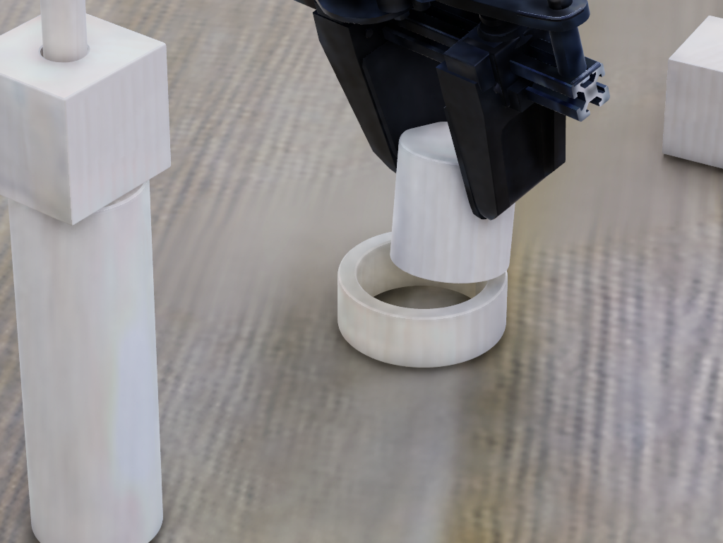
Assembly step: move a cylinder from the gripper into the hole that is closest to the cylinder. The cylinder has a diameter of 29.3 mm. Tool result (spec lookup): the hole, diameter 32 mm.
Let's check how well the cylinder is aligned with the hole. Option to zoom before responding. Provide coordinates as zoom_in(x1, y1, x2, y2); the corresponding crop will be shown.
zoom_in(330, 70, 660, 400)
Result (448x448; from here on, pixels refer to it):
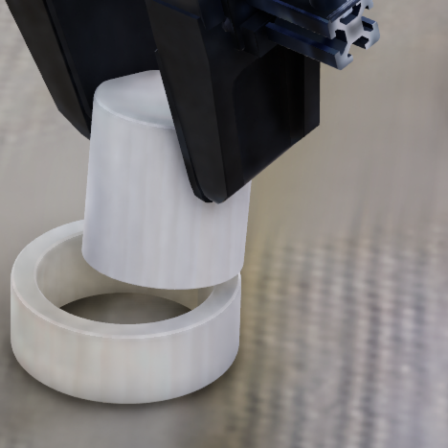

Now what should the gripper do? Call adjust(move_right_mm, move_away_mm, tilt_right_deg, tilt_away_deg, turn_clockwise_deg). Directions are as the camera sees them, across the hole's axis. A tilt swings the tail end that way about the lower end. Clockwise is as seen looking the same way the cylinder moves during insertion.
adjust(-6.5, 1.6, -4, -9, 0)

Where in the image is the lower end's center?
(162, 257)

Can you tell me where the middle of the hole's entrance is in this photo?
(126, 273)

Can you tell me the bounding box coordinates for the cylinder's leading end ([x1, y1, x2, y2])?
[81, 226, 242, 290]

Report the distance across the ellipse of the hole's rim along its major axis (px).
181

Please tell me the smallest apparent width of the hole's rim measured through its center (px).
96

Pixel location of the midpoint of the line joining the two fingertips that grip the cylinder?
(195, 138)

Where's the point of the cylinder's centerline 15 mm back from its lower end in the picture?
(169, 180)

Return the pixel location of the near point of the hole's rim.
(124, 322)

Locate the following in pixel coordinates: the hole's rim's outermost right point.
(216, 275)

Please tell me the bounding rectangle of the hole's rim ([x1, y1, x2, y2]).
[35, 226, 216, 322]

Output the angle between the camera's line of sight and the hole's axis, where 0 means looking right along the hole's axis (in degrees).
58

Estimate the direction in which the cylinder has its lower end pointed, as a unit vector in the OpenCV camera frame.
[-0.07, 0.92, 0.39]

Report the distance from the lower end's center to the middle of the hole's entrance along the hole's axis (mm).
4.5

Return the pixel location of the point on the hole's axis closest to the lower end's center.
(126, 252)

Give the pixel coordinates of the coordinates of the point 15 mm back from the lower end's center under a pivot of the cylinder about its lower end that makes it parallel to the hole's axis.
(164, 186)

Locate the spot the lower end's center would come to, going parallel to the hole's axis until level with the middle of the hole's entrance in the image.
(162, 278)
